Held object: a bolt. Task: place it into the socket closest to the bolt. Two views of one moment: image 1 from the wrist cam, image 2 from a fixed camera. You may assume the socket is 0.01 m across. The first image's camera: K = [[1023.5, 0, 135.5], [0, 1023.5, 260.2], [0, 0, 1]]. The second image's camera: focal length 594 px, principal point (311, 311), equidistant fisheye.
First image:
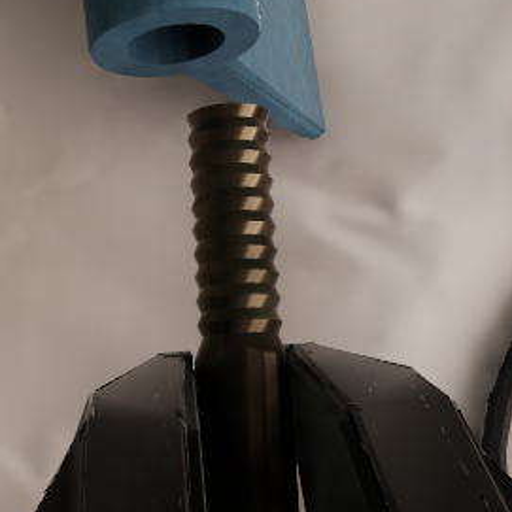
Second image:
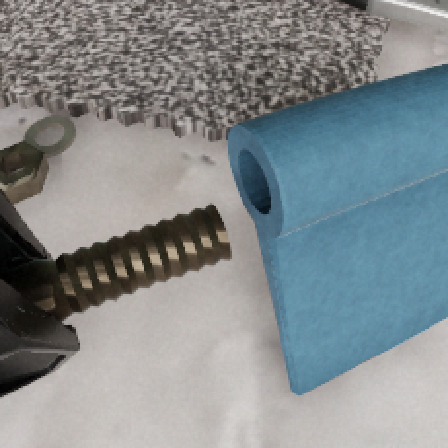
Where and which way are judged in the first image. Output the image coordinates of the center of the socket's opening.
(175, 44)

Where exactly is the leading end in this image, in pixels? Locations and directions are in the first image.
(227, 116)

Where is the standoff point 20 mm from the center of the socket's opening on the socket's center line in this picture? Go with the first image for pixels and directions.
(201, 238)

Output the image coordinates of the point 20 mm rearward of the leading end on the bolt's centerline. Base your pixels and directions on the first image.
(238, 312)

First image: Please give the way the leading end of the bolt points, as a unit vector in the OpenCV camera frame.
[-0.04, -0.98, 0.18]

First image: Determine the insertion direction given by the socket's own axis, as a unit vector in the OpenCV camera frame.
[-0.12, -0.98, 0.19]

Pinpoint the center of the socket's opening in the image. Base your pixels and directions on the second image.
(253, 181)

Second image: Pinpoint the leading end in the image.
(219, 232)

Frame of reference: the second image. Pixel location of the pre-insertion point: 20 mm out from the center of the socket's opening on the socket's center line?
(121, 233)

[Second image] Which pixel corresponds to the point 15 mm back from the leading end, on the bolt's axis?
(116, 267)

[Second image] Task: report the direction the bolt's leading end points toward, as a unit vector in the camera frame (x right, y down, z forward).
[0.89, -0.34, 0.30]

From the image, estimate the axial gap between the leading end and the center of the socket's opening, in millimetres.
7.4

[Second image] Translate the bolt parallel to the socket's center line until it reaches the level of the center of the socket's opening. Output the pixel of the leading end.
(267, 213)

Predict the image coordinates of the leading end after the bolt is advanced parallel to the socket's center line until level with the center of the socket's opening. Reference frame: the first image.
(217, 47)

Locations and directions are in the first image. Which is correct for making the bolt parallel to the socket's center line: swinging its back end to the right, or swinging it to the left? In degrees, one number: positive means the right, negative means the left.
4

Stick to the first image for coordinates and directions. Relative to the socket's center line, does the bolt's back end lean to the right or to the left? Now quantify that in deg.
4° left

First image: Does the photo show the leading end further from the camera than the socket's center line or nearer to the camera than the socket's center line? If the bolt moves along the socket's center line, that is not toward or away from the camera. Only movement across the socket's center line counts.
Further

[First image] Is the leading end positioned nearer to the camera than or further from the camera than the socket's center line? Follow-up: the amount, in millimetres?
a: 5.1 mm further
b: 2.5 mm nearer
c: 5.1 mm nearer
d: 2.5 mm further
d

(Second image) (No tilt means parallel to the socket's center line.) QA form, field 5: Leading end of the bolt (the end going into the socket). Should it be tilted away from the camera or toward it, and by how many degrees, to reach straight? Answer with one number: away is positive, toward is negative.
3°

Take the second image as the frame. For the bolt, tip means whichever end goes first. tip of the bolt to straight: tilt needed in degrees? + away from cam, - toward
+3°
